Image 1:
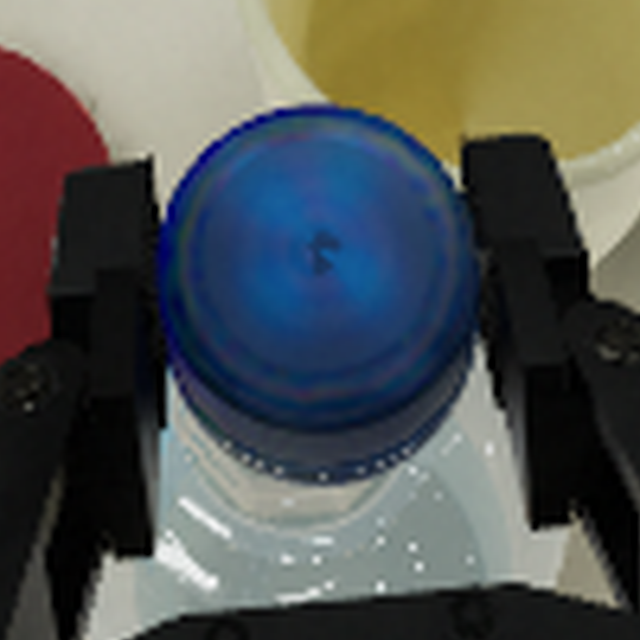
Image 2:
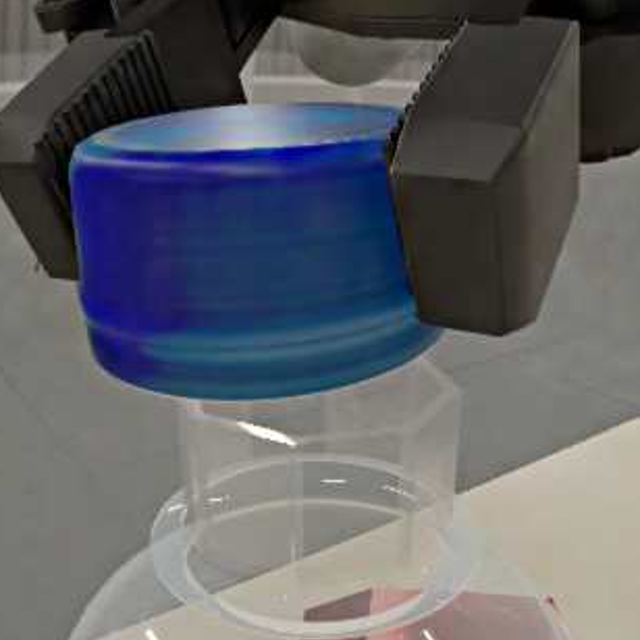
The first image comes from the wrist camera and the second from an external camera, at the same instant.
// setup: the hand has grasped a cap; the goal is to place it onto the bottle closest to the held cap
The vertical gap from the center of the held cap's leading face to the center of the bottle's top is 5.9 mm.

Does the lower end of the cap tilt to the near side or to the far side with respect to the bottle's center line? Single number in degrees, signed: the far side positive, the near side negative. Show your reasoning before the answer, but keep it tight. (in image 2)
If it were straight, the cap would be seen about 73° from end-on
It's seen about 69° from end-on
Its rear end leans 73 - 69 = 4° to the near side, so its lower end points to the far side
So: 4
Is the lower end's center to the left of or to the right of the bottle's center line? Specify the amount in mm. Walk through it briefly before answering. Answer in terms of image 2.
Lower end at [268, 320], bottle at [315, 381]
Gap along the axis ≈ 5.9 mm
Pushed straight on, it lands at [269, 383]
Its miss has a component of 46.1 px left
Scale that way ≈ 11.12 px/mm
Offset = 46.1 / 11.12 = 4.1 mm
So: 4.1 mm left
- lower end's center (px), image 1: [319, 318]
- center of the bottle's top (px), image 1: [288, 358]
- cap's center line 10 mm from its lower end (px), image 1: [317, 279]
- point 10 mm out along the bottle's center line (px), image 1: [284, 334]
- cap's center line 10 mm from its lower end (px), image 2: [261, 207]
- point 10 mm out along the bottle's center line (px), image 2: [317, 272]
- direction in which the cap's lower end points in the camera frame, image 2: [-0.04, 0.89, 0.46]
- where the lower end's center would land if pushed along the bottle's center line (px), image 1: [320, 332]
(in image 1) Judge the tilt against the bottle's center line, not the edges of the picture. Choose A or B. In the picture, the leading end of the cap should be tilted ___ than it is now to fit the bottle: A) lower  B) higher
B
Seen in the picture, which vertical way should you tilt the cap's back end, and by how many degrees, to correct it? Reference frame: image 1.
Down, 6°
